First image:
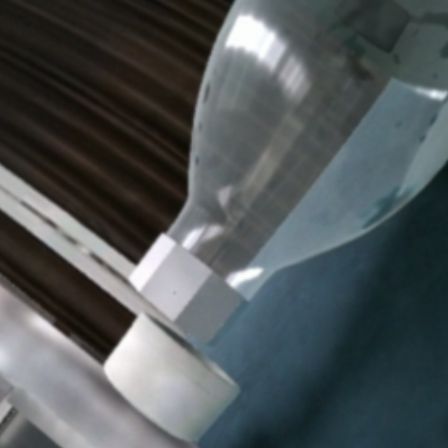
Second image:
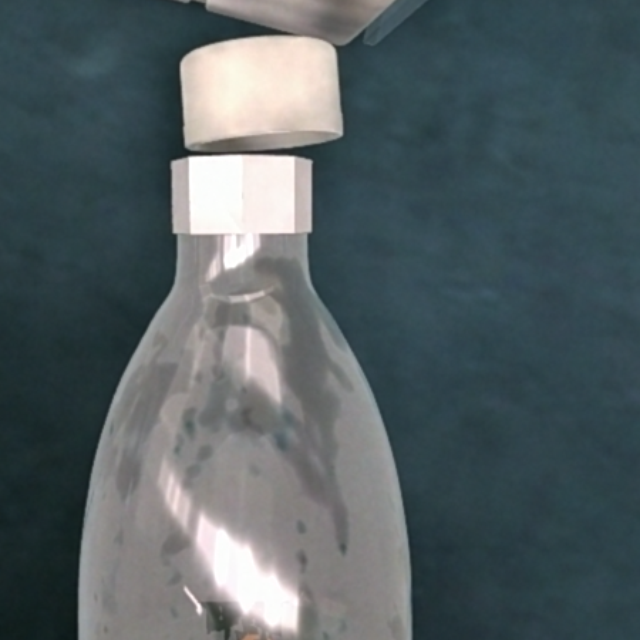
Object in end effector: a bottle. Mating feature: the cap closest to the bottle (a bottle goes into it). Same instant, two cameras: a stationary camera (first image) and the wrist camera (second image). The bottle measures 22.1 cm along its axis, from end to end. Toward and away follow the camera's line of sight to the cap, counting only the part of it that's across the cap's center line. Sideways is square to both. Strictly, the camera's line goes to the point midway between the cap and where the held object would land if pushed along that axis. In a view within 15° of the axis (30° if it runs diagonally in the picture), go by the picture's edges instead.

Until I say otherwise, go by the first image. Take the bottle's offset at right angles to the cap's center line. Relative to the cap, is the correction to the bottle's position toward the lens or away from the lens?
Away from the lens

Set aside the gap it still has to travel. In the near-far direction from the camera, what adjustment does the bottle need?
Move it farther from the camera.

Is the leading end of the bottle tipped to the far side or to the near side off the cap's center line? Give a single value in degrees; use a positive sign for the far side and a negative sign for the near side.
3.8

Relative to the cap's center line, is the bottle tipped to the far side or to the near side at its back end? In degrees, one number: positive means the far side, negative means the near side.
-3.8

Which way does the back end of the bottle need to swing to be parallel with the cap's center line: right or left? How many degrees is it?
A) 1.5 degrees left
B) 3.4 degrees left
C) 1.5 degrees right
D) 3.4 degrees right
A

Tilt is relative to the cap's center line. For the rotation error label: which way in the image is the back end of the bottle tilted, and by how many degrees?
Right, 1.5°
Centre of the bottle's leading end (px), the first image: (171, 313)
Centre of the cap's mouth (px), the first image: (192, 350)
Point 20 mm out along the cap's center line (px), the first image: (240, 286)
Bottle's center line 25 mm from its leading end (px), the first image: (235, 230)
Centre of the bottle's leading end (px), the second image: (241, 160)
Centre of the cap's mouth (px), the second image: (263, 142)
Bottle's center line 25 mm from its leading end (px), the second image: (242, 290)
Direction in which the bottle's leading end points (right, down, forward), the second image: [-0.01, -0.99, -0.14]
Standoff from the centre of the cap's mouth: 4 mm
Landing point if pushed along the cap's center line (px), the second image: (240, 138)
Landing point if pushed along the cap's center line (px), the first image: (161, 327)

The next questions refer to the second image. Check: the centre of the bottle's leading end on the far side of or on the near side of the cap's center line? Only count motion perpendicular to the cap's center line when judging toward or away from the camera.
Near side

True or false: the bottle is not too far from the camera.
True
